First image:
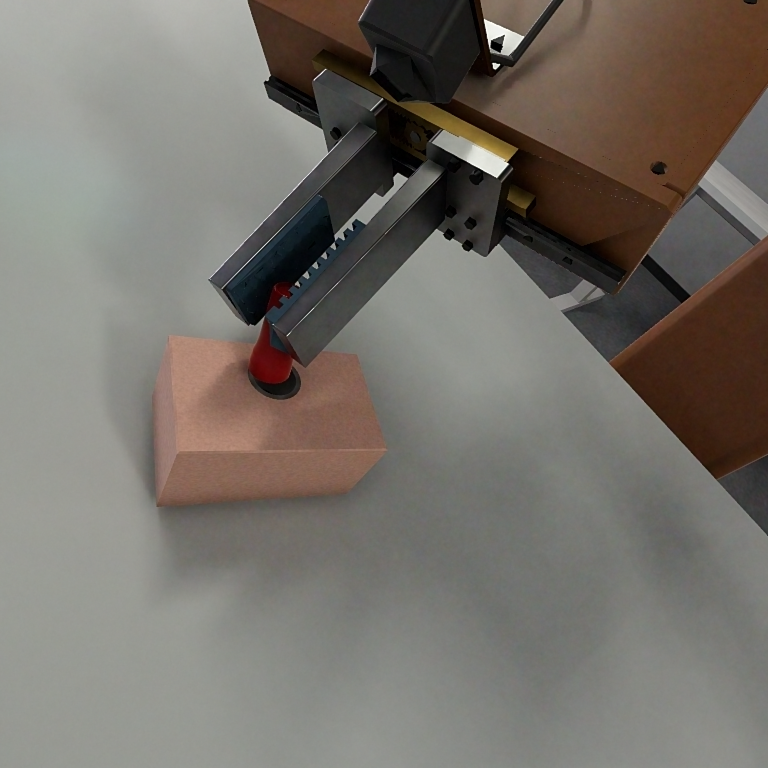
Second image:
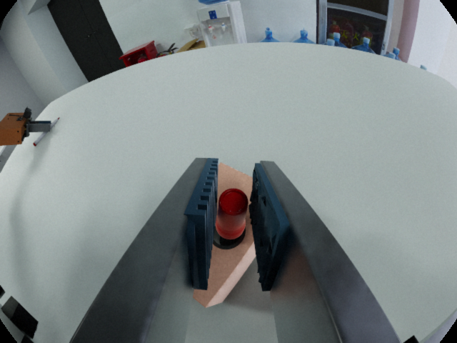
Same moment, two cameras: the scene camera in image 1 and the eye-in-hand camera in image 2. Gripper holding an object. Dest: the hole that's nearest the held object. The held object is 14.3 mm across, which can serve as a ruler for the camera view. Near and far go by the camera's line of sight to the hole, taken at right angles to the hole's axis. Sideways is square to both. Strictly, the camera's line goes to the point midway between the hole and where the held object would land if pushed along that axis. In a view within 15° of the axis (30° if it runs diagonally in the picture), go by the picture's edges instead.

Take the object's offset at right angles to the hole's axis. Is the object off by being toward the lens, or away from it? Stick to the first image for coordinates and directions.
Toward the lens, 0.8 mm.
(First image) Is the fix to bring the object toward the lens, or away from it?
Away from the lens, 0.8 mm.
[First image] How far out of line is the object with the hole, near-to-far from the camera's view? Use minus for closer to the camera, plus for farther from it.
-0.8 mm
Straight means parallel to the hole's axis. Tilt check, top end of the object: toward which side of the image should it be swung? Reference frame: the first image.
Right
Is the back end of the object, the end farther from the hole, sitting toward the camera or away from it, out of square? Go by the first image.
Away from it
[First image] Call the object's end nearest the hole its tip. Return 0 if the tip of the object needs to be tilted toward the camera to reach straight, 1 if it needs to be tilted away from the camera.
1
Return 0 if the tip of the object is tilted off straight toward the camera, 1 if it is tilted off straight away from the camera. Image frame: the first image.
0
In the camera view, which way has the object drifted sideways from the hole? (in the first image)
To the left
